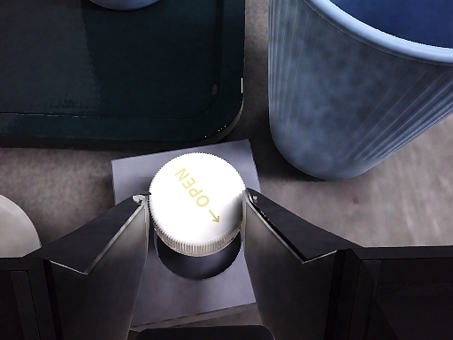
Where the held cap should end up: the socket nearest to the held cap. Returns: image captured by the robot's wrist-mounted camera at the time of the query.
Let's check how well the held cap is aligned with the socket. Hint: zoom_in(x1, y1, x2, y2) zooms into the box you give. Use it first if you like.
zoom_in(90, 90, 290, 290)
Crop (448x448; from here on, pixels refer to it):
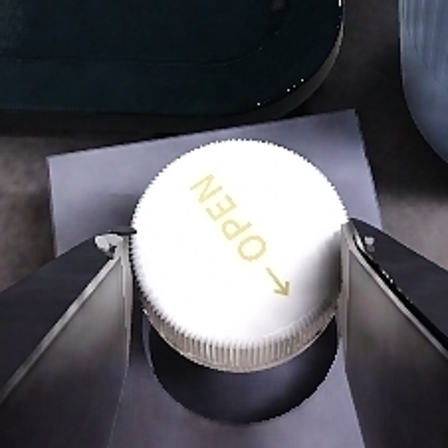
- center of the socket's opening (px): (242, 322)
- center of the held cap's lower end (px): (241, 271)
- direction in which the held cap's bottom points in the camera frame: [-0.05, 0.38, 0.92]
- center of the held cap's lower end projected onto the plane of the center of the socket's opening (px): (244, 296)

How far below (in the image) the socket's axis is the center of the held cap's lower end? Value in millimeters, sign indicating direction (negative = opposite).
-4.3

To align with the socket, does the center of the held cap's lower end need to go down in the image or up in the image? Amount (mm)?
down, 4.3 mm
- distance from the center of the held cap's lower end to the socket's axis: 4.3 mm
